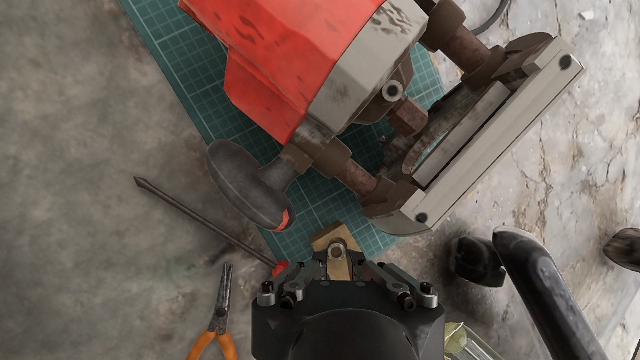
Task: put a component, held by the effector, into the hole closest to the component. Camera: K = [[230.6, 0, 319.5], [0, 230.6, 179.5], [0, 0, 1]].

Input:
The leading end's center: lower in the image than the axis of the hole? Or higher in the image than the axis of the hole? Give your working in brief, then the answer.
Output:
Leading end at (335, 249), hole at (337, 246)
Gap along the axis ≈ 6.2 mm
Pushed straight in, it lands at (335, 249)
Its miss has a component of 2.4 px down in the image
Scale that way ≈ 1.02 px/mm
Offset = 2.4 / 1.02 = 2.4 mm
Answer: Lower
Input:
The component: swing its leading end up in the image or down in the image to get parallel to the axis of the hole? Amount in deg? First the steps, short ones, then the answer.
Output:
Leading end at (335, 249)
10 mm back along its center line: (336, 251)
If it were straight, that would be at (336, 250)
The difference has a component of 1.1 px down in the image
At about 1.09 px/mm, that's 1.1 / 1.09 = 1.0 mm
Its tail end leans asin(1.0 / 10) = 6° that way, so its leading end points up in the image
Answer: Down, 6°
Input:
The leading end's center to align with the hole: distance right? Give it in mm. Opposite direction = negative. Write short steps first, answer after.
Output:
Leading end at (335, 249), hole at (337, 246)
Gap along the axis ≈ 6.2 mm
Pushed straight in, it lands at (335, 249)
Its miss has a component of 2.4 px left
Scale that way ≈ 0.97 px/mm
Offset = 2.4 / 0.97 = 2.5 mm
Answer: +2.5
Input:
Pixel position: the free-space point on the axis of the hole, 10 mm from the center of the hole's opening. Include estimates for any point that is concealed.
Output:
(338, 247)
